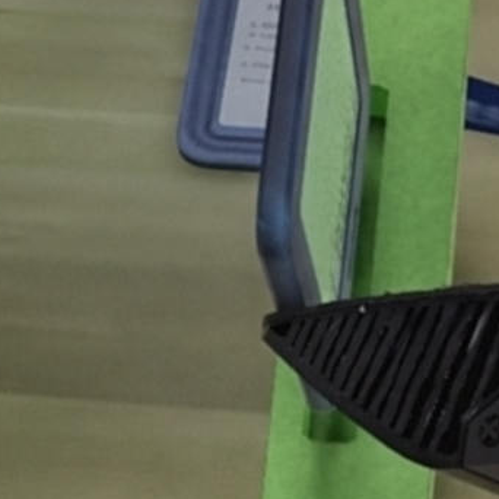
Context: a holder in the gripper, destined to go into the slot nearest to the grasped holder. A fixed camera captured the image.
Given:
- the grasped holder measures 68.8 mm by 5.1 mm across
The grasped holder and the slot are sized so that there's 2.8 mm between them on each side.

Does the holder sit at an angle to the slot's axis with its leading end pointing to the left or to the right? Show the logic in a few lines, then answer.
Leading end at (342, 253)
50 mm back along its center line: (324, 164)
If it were straight, that would be at (332, 164)
The difference has a component of 7.9 px to the left
At about 5.78 px/mm, that's 7.9 / 5.78 = 1.4 mm
Its back end leans asin(1.4 / 50) = 2° that way, so its leading end points to the right
So: right
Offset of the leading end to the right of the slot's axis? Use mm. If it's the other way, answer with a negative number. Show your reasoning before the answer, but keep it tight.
Leading end at (342, 253), slot at (346, 259)
Gap along the axis ≈ 3.0 mm
Pushed straight in, it lands at (342, 258)
Its miss has a component of 3.3 px to the left
Scale that way ≈ 5.07 px/mm
Offset = 3.3 / 5.07 = 0.7 mm
So: -0.7
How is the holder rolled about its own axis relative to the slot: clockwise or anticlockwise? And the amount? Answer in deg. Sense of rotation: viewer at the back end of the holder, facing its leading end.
clockwise, 1°
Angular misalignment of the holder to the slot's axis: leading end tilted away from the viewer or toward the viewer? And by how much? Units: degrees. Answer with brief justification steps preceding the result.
If it were straight, the holder would be seen about 18° from end-on
It's seen about 18° from end-on
Its back end leans 18 - 18 = 0°
So: 0°
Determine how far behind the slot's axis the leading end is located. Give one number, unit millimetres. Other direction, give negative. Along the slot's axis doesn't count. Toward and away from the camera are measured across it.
0.3
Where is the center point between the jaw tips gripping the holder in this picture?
(262, 131)
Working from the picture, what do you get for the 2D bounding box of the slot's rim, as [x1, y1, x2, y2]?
[301, 82, 389, 444]
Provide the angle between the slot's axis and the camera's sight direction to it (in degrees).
18°
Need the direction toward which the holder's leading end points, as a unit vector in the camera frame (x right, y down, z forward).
[0.14, 0.25, 0.96]
